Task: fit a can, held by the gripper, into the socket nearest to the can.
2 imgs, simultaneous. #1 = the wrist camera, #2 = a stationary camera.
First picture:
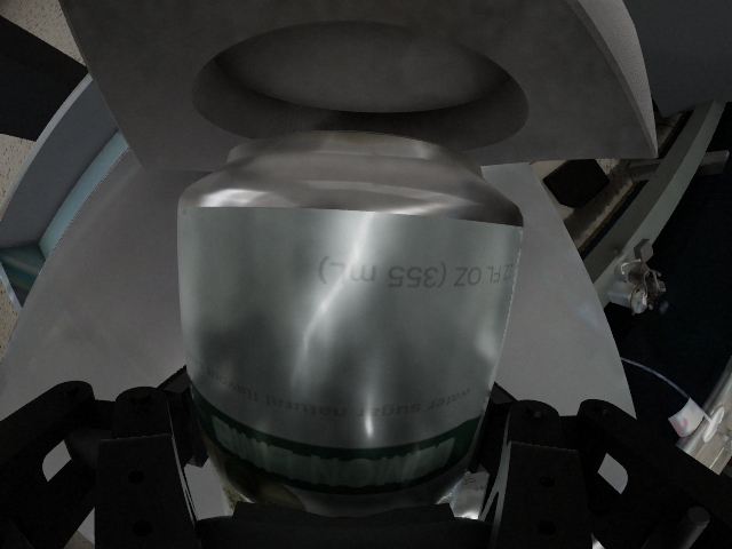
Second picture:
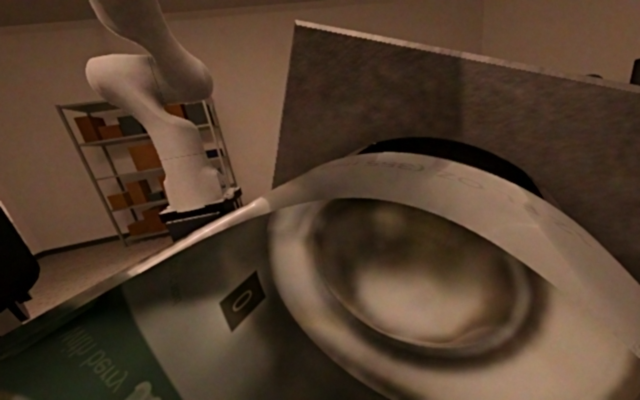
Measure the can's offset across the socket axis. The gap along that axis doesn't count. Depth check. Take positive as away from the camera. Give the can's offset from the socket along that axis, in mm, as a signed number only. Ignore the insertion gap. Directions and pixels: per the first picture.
-1

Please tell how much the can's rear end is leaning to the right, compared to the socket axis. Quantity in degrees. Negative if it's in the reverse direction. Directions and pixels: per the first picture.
-1

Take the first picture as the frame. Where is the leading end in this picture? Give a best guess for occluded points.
[354, 157]

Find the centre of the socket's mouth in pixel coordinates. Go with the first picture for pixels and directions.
[358, 117]

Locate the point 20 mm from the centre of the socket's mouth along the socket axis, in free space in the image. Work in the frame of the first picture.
[352, 211]

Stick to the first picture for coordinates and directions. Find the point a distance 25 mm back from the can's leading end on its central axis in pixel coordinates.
[346, 278]

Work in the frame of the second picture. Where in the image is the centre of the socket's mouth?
[402, 257]

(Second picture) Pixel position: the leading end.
[394, 274]

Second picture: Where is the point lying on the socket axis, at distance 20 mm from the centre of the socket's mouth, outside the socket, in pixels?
[384, 309]

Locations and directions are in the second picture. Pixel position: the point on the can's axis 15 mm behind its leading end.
[377, 324]

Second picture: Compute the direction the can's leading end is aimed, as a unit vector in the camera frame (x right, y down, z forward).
[0.51, -0.37, 0.77]

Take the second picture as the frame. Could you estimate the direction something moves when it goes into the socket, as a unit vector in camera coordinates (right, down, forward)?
[0.51, -0.32, 0.79]

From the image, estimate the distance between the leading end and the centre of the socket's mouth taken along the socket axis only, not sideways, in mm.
9

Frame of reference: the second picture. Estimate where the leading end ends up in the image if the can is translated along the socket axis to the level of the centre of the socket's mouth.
[401, 256]

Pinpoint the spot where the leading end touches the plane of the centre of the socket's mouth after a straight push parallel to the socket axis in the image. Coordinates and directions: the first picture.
[357, 116]
